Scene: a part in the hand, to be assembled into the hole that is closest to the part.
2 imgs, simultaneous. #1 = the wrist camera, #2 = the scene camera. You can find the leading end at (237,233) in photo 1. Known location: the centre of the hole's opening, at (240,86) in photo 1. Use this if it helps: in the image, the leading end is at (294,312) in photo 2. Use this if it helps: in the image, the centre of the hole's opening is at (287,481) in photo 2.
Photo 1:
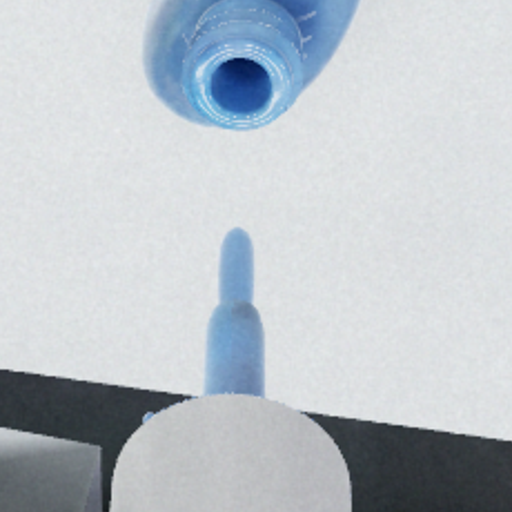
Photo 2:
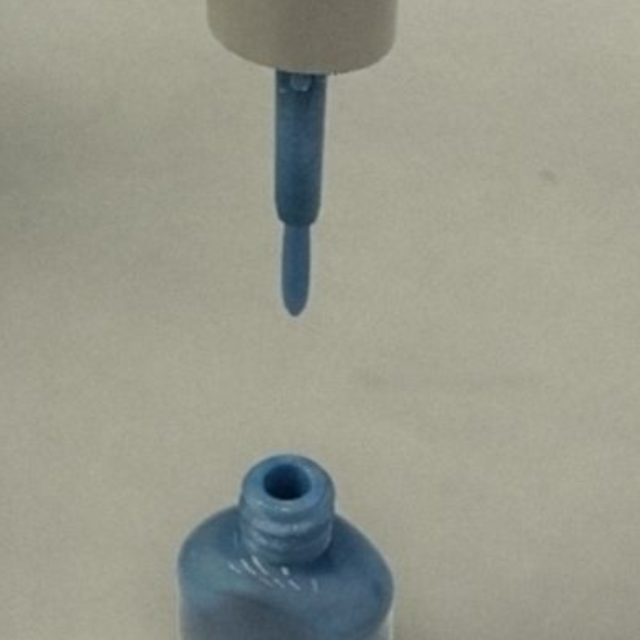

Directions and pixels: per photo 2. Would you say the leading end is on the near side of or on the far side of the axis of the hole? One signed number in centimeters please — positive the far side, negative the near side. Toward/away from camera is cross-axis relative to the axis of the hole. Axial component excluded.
-0.18
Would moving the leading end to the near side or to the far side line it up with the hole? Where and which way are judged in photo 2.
far side
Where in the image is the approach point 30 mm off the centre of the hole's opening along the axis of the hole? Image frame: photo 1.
(215,235)
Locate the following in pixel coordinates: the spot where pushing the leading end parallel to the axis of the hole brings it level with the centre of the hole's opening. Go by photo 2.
(291,491)
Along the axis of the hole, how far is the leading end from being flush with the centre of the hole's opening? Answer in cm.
2.97 cm
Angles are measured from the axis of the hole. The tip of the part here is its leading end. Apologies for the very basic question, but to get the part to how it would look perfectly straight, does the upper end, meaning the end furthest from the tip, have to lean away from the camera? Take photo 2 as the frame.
Yes
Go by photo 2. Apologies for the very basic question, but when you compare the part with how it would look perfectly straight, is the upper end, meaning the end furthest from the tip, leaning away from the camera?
No
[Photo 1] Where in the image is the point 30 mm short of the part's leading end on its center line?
(232,450)
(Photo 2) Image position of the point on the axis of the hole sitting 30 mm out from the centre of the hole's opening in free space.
(289,300)
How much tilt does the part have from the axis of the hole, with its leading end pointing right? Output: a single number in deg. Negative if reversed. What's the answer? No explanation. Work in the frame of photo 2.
0
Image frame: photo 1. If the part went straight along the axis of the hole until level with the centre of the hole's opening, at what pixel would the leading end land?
(258,86)
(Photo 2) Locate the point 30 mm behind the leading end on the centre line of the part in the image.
(301,69)
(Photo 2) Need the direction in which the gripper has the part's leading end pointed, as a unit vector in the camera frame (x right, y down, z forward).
[-0.15, 0.68, 0.72]
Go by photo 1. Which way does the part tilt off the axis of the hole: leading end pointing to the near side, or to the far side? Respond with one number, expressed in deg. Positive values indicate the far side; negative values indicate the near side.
0
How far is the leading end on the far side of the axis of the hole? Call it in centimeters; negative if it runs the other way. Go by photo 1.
-0.03
